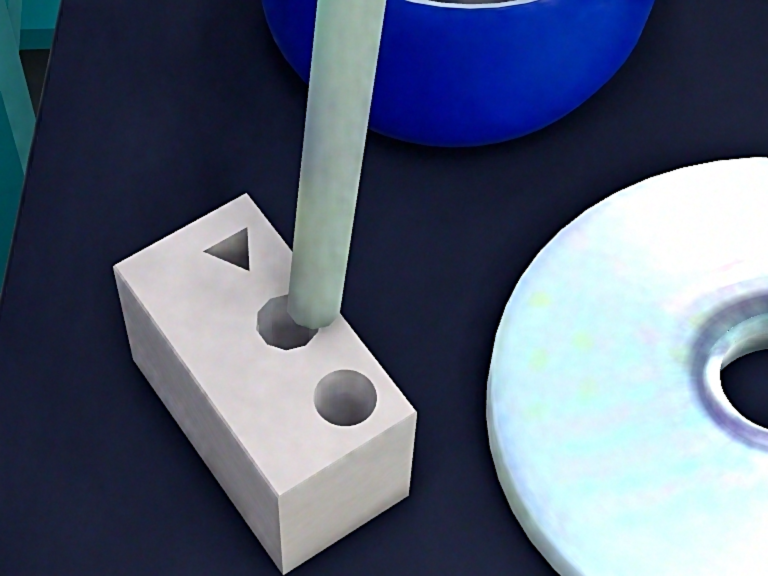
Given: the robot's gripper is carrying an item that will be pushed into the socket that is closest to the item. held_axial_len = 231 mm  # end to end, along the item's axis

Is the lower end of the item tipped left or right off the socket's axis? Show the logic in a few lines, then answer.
Lower end at (313, 306)
50 mm back along its center line: (329, 177)
If it were straight, that would be at (311, 188)
The difference has a component of 18.5 px right
At about 4.73 px/mm, that's 18.5 / 4.73 = 3.9 mm
Its upper end leans asin(3.9 / 50) = 4° that way, so its lower end points left
Answer: left
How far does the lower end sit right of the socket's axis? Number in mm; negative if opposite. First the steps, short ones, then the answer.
Lower end at (313, 306), socket at (287, 321)
Gap along the axis ≈ 1.6 mm
Pushed straight in, it lands at (313, 309)
Its miss has a component of 26.1 px right
Scale that way ≈ 4.22 px/mm
Offset = 26.1 / 4.22 = 6.2 mm
Answer: 6.2
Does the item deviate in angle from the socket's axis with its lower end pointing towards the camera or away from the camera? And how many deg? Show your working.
If it were straight, the item would be seen about 30° from end-on
It's seen about 34° from end-on
Its upper end leans 34 - 30 = 4° away from the camera, so its lower end points towards the camera
Answer: towards, 4°
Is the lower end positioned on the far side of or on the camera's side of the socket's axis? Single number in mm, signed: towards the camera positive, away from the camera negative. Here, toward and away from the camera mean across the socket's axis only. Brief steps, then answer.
Lower end at (313, 306), socket at (287, 321)
Gap along the axis ≈ 1.6 mm
Pushed straight in, it lands at (313, 309)
Its miss has a component of 11.4 px away from the camera
Scale that way ≈ 3.67 px/mm
Offset = 11.4 / 3.67 = 3.1 mm
Answer: -3.1
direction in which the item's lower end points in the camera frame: [-0.10, 0.56, 0.82]
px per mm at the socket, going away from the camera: 3.7
